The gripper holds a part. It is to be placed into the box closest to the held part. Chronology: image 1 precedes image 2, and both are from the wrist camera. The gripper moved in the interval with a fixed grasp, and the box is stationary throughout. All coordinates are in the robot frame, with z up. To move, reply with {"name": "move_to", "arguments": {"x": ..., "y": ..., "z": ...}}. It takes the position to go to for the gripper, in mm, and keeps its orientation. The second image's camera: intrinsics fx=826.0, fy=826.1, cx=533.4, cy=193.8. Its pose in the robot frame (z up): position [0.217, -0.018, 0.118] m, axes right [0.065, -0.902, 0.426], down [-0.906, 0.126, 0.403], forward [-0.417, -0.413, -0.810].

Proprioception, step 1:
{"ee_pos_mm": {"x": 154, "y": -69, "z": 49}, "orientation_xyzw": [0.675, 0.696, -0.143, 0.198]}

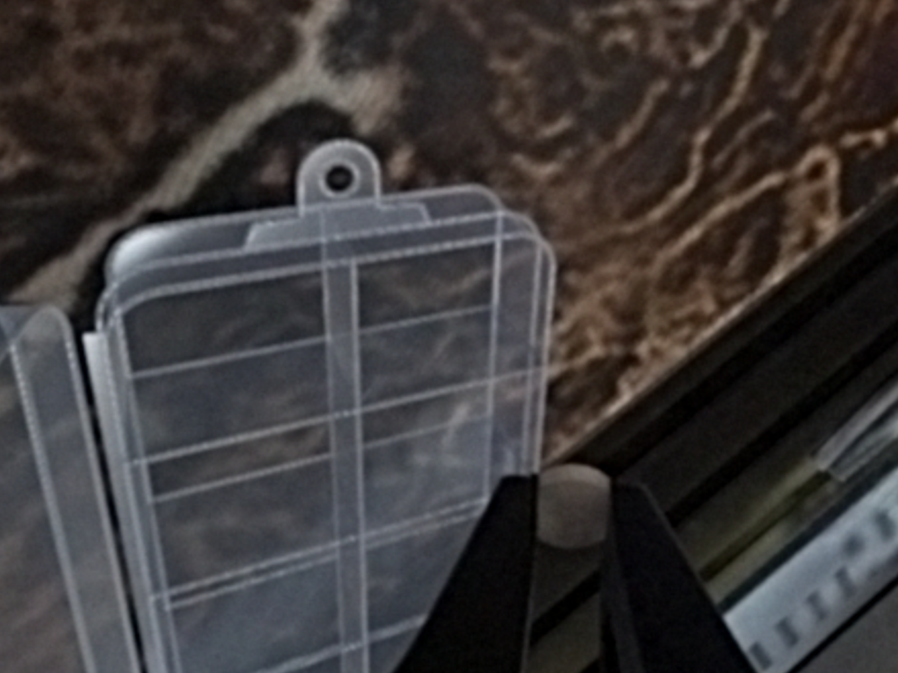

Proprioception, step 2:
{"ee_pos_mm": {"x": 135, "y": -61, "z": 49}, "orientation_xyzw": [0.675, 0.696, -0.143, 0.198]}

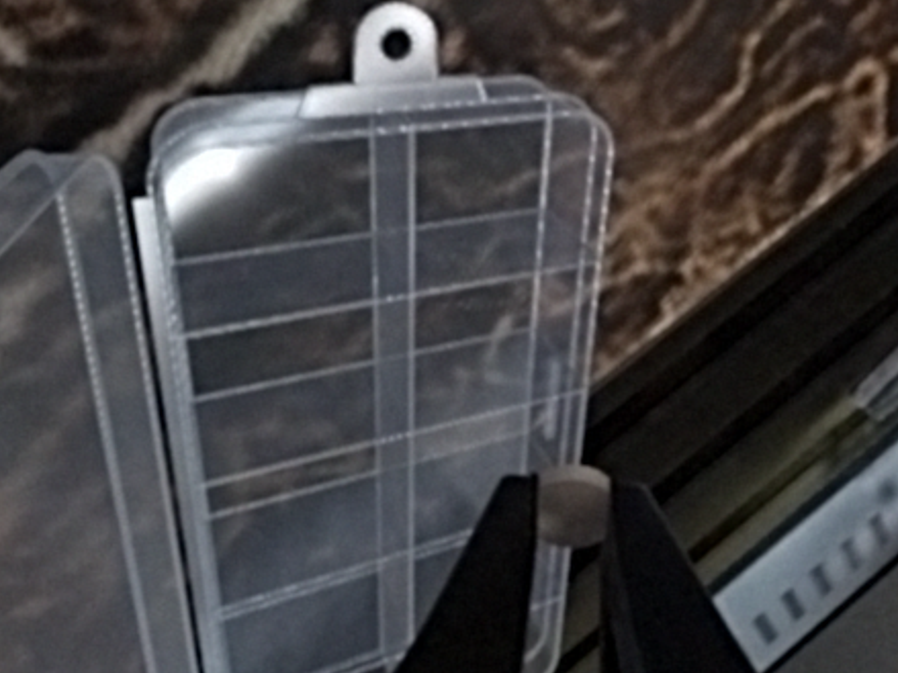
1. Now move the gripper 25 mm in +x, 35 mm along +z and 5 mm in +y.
{"name": "move_to", "arguments": {"x": 160, "y": -56, "z": 84}}

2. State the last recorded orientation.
[0.675, 0.696, -0.143, 0.198]

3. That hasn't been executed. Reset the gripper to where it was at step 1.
{"name": "move_to", "arguments": {"x": 154, "y": -69, "z": 49}}

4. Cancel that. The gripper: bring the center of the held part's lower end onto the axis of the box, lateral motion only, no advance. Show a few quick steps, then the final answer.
Now at {"x": 135, "y": -61, "z": 49}
Move by {"x": -21, "y": -3, "z": 0}
x: 135 - 21 = 114
y: -61 - 3 = -64
z: 49 + 0 = 49
Answer: {"name": "move_to", "arguments": {"x": 114, "y": -64, "z": 49}}
